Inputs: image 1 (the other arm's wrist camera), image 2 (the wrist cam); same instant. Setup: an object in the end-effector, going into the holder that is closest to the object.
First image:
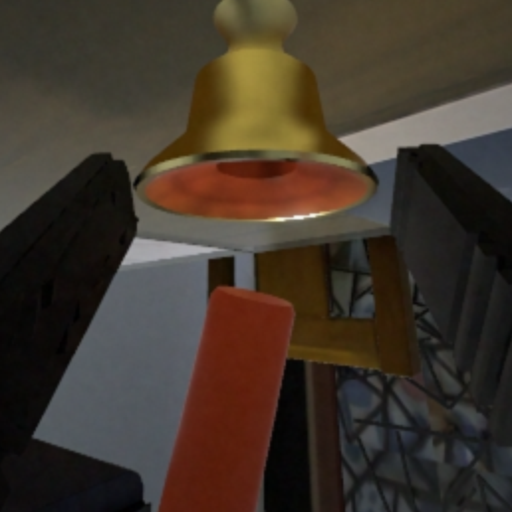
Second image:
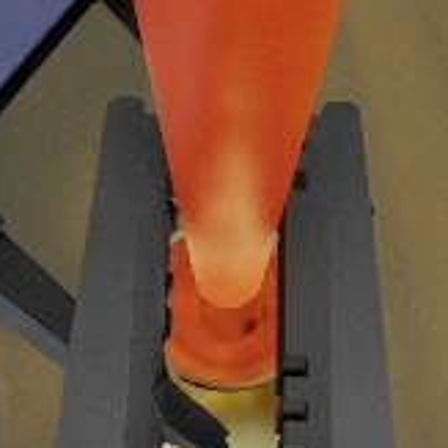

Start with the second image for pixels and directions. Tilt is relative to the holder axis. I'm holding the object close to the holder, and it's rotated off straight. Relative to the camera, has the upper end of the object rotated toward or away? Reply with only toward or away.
toward
